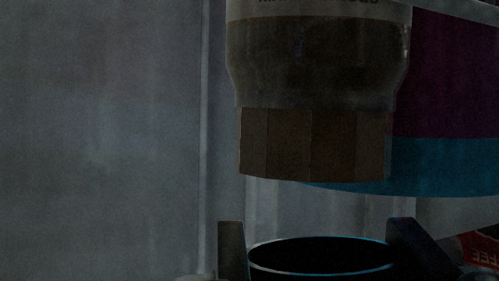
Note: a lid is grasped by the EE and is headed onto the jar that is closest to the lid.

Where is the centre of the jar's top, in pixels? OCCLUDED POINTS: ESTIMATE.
(312, 173)
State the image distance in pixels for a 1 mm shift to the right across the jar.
4.1
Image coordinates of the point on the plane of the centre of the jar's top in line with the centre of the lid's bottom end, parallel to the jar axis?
(325, 169)
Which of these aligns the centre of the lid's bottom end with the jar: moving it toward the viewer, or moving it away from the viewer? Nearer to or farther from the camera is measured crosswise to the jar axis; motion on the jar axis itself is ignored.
toward
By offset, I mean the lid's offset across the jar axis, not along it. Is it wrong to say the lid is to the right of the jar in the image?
No
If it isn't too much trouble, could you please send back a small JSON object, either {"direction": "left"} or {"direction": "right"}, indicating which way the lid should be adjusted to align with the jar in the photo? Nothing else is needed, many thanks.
{"direction": "left"}
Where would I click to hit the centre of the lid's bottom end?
(321, 253)
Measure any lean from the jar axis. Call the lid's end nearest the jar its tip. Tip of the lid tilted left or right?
Left
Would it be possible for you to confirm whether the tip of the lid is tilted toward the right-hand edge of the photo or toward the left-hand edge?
It is tilted toward the left-hand edge.
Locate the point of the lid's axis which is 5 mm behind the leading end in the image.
(322, 271)
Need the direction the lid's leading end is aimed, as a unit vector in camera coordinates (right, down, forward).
[-0.04, -1.00, -0.06]
